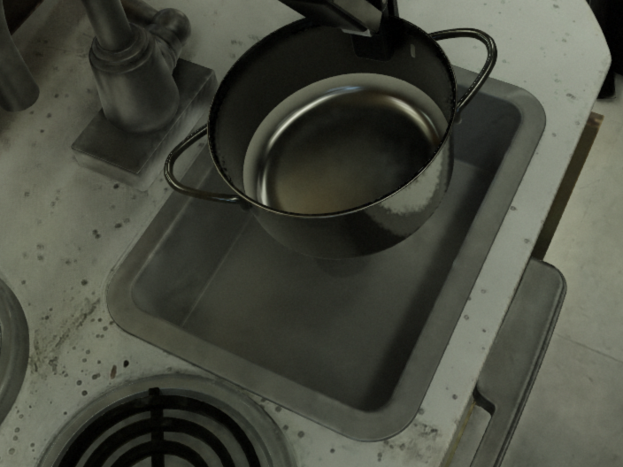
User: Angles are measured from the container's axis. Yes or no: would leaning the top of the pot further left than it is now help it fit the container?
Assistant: no
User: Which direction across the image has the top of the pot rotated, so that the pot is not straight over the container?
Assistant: Left
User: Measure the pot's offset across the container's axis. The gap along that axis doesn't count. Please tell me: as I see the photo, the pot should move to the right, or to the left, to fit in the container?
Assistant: To the left
